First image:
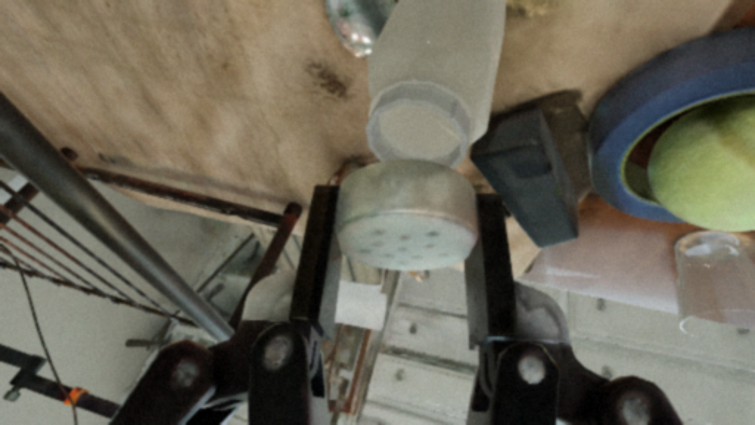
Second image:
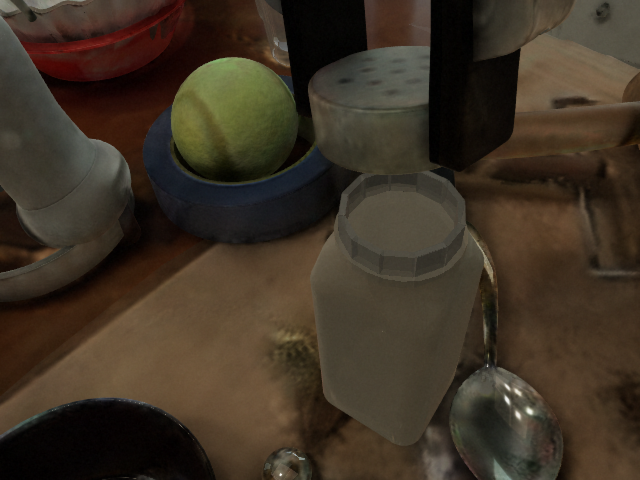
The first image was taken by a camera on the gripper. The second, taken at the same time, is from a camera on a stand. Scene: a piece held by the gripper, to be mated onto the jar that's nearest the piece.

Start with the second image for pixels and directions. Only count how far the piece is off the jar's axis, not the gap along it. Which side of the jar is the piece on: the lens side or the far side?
the far side
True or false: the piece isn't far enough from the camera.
False
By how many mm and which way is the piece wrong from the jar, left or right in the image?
2.1 mm left
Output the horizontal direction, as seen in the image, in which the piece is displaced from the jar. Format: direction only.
left
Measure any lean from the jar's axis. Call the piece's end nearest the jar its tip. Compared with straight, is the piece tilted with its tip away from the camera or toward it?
It's tilted with its tip toward the camera.
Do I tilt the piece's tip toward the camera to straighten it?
No.
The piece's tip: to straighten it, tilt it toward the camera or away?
Away, by 12°.
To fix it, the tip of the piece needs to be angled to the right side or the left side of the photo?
It needs to be angled to the left side.
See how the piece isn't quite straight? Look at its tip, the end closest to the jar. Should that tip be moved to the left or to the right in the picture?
Left
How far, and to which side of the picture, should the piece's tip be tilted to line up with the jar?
6° to the left
